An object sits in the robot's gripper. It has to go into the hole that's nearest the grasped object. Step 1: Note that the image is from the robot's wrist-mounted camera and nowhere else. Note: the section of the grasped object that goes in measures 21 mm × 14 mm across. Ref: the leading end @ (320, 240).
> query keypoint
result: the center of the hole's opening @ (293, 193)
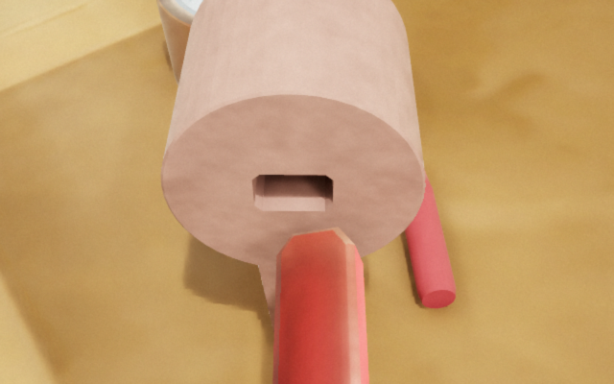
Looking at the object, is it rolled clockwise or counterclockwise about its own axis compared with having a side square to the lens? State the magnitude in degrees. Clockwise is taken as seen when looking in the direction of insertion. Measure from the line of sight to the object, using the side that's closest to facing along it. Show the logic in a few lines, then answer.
Across its leading end, its midline runs from (294, 243) to (346, 236)
Square to the camera, that would run from (293, 240) to (347, 240)
So it's rolled about 15° counterclockwise
Final answer: 15 deg counterclockwise
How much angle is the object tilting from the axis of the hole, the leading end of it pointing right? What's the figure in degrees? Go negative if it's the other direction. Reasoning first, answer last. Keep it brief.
Leading end at (320, 240)
30 mm back along its center line: (320, 345)
If it were straight, that would be at (319, 339)
The difference has a component of 0.8 px right
At about 4.17 px/mm, that's 0.8 / 4.17 = 0.2 mm
Its tail end leans asin(0.2 / 30) = 0° that way
Final answer: 0
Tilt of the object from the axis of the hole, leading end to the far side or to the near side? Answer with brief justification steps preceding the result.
If it were straight, the object would be seen about 52° from end-on
It's seen about 58° from end-on
Its tail end leans 58 - 52 = 6° to the far side, so its leading end points to the near side
Final answer: near side
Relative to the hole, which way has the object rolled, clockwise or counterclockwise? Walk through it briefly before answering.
Across its leading end, its midline runs from (294, 243) to (346, 236)
Matched to the hole, that would run from (293, 240) to (347, 240)
So it's rolled about 15° counterclockwise
Final answer: counterclockwise
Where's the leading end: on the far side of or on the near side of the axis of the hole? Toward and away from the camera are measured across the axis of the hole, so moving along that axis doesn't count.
far side
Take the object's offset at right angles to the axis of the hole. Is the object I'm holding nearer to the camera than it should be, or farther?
It's farther than it should be.
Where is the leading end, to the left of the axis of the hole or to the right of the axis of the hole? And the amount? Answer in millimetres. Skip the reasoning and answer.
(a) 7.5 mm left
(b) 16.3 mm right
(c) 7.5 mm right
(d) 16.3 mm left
c
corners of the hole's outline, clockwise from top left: (251, 174), (333, 175), (332, 211), (254, 210)
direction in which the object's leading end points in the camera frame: [0.01, -0.81, 0.59]
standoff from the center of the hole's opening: 12.0 mm
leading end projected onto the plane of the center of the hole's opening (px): (320, 205)
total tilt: 6 deg
